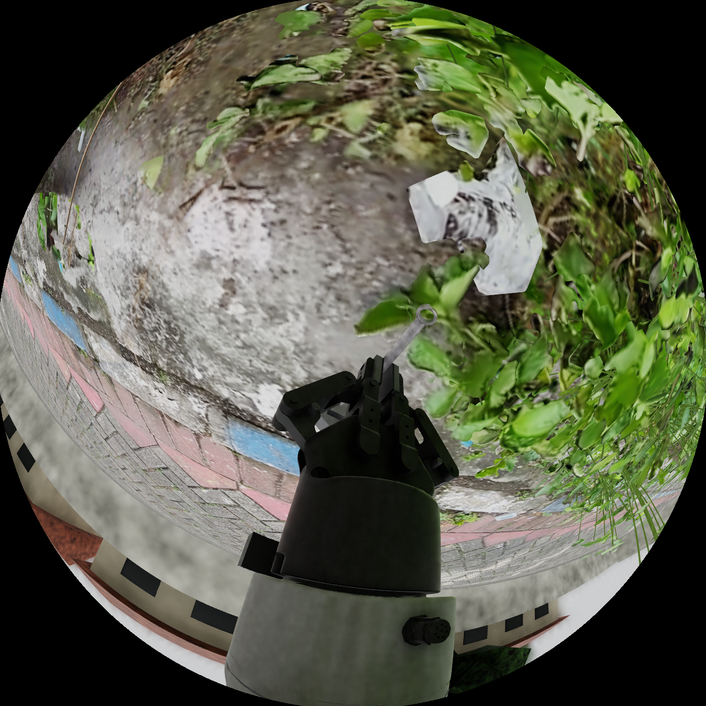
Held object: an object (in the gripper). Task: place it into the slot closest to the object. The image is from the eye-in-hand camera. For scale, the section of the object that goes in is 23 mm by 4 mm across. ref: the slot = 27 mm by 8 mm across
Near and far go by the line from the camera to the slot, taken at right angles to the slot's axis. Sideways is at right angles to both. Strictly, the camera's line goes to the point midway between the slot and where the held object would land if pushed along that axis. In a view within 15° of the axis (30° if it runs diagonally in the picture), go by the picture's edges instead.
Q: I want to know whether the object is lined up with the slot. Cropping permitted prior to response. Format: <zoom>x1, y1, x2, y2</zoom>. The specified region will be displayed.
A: <zoom>280, 360, 380, 460</zoom>
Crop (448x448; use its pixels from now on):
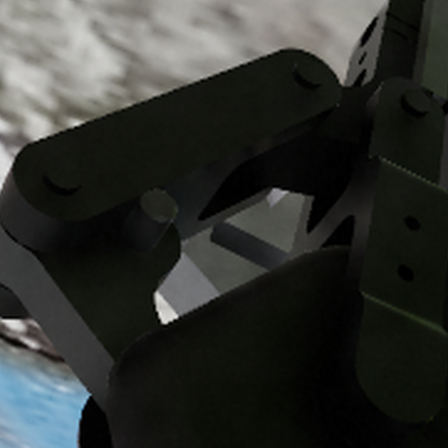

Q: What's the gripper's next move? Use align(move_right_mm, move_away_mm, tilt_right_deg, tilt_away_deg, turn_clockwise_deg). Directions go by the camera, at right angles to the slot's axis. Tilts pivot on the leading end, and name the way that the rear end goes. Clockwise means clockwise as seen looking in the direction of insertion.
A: align(0.0, -2.2, 0, 5, -11)

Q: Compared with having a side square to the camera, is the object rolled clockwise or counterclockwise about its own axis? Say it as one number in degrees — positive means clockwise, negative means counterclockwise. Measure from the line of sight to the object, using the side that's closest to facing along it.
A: -10

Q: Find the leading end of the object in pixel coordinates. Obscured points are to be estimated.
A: x=292, y=215

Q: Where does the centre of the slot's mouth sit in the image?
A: x=259, y=252

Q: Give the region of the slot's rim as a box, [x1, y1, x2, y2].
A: [208, 217, 308, 286]

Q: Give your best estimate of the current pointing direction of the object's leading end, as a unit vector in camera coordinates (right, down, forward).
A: [-0.45, 0.64, 0.63]

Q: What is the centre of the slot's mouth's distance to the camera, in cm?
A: 27.8 cm

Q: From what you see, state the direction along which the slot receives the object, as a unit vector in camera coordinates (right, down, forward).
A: [-0.50, 0.67, 0.55]

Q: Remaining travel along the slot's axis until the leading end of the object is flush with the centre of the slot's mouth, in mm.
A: 15.1 mm

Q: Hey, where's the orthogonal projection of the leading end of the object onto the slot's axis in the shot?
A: x=288, y=220

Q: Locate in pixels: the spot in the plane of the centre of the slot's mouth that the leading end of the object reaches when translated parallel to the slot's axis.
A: x=264, y=247
